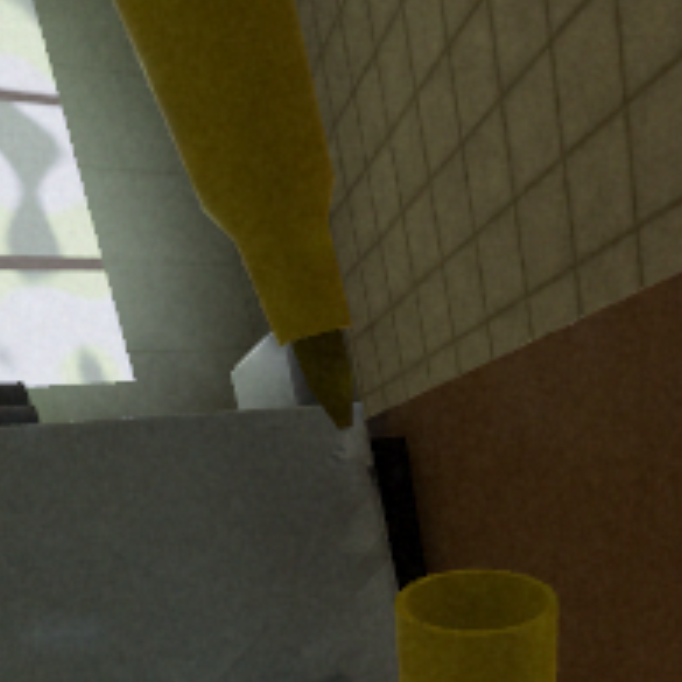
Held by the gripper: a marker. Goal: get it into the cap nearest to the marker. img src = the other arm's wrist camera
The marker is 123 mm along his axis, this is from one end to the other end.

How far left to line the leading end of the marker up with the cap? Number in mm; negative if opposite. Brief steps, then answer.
Leading end at (345, 427), cap at (476, 599)
Gap along the axis ≈ 13.0 mm
Pushed straight in, it lands at (364, 596)
Its miss has a component of 111.7 px left
Scale that way ≈ 12.39 px/mm
Offset = 111.7 / 12.39 = 9.0 mm
So: -9.0
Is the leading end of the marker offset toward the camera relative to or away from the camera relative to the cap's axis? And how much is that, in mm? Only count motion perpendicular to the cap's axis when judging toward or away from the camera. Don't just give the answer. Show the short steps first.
Leading end at (345, 427), cap at (476, 599)
Gap along the axis ≈ 13.0 mm
Pushed straight in, it lands at (364, 596)
Its miss has a component of 8.0 px away from the camera
Scale that way ≈ 4.94 px/mm
Offset = 8.0 / 4.94 = 1.6 mm
So: away, 1.6 mm
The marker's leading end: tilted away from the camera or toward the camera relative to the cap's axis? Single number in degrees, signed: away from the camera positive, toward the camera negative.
-5
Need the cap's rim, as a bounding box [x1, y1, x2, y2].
[404, 572, 548, 630]
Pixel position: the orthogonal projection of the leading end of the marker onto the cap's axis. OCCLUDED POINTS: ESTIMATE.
(473, 428)
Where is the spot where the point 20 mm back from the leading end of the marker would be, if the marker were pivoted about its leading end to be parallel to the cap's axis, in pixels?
(303, 50)
